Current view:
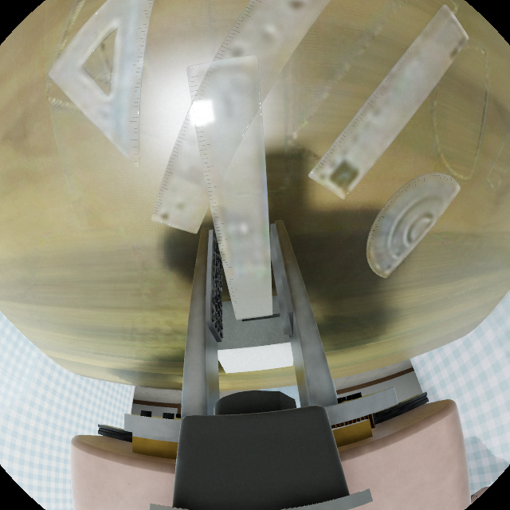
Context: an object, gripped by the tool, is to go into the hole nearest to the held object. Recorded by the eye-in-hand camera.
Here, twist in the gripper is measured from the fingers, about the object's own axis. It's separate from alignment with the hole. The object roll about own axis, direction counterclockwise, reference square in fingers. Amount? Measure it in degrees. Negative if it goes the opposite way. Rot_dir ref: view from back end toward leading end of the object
0
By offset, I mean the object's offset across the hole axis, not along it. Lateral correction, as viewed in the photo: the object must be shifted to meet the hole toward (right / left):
Right
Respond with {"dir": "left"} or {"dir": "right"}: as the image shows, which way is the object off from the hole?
{"dir": "left"}
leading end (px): (254, 317)
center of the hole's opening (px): (261, 317)
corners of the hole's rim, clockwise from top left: (241, 317), (279, 313), (280, 316), (242, 321)
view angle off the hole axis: 34°
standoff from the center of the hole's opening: 1 mm
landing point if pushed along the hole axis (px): (254, 318)
